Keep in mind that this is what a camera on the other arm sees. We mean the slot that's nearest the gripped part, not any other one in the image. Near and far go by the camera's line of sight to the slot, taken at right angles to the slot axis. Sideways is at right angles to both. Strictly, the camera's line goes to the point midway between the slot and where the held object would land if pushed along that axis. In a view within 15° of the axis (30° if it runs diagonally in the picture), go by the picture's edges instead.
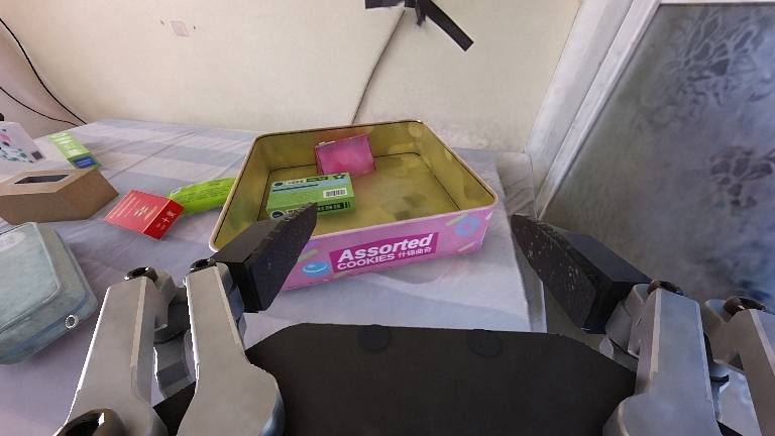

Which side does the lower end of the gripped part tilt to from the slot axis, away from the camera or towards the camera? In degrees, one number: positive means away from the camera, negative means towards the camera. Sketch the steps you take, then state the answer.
If it were straight, the gripped part would be seen about 76° from end-on
It's seen about 69° from end-on
Its top leans 76 - 69 = 7° towards the camera, so its lower end points away from the camera
Answer: 7

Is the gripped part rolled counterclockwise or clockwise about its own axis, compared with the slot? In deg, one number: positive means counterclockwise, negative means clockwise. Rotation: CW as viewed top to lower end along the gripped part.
-5

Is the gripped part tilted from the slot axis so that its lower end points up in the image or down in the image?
down
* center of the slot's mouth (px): (42, 179)
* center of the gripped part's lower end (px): (18, 159)
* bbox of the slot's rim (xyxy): [12, 174, 70, 184]
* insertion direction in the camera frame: [0.02, 0.76, 0.65]
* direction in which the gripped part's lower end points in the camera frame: [-0.14, 0.76, 0.63]
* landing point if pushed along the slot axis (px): (40, 178)
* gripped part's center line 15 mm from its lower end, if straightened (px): (7, 148)
